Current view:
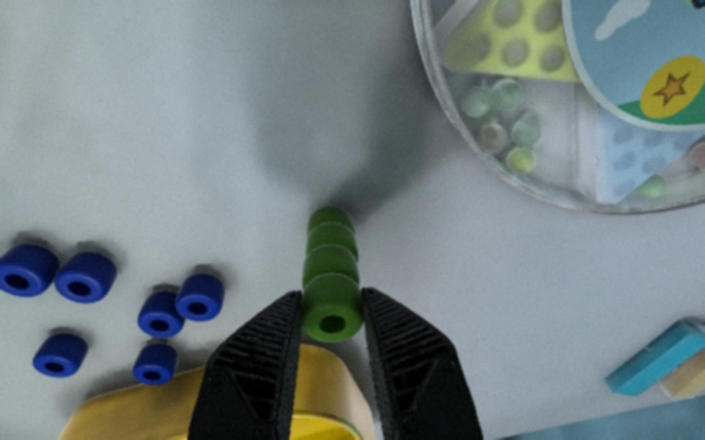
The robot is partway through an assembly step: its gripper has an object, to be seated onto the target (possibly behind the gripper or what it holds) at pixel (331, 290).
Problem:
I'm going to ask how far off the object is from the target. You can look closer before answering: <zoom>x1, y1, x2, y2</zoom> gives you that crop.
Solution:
<zoom>290, 220, 430, 360</zoom>
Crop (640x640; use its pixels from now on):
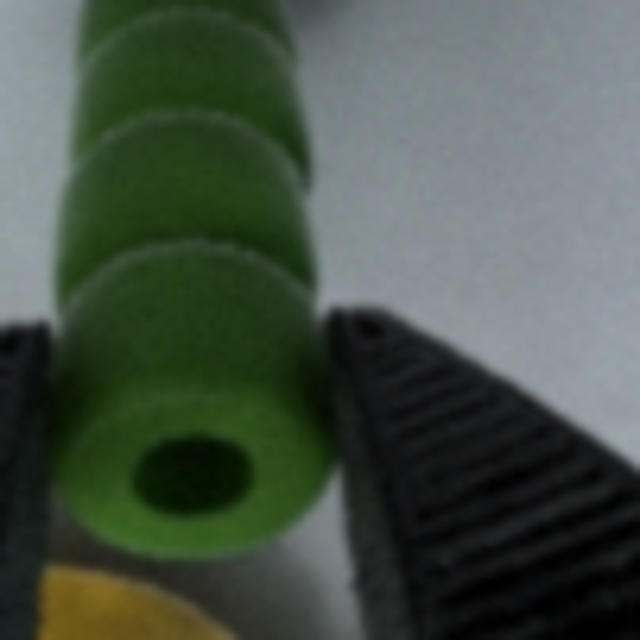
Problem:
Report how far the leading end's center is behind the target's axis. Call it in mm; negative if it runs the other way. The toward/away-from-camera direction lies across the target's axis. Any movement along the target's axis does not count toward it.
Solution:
-0.2
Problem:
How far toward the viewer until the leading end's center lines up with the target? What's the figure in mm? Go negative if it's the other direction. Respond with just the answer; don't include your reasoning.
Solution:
-0.2
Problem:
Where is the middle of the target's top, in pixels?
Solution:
[188, 319]
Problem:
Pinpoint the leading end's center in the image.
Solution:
[189, 329]
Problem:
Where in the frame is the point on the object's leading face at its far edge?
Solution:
[194, 415]
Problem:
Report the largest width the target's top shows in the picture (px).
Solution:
253 px
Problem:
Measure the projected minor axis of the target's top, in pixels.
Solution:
173 px
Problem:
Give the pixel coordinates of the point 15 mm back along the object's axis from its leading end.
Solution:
[193, 443]
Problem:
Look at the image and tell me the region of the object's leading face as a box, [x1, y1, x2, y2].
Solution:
[59, 235, 318, 415]
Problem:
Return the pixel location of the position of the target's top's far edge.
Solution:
[193, 404]
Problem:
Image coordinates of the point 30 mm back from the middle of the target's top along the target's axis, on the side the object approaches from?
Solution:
[202, 562]
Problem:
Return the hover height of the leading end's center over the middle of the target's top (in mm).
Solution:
1.6 mm
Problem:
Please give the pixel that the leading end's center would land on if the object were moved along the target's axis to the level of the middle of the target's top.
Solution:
[188, 318]
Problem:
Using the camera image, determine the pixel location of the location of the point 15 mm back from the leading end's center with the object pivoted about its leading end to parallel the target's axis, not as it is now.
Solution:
[196, 443]
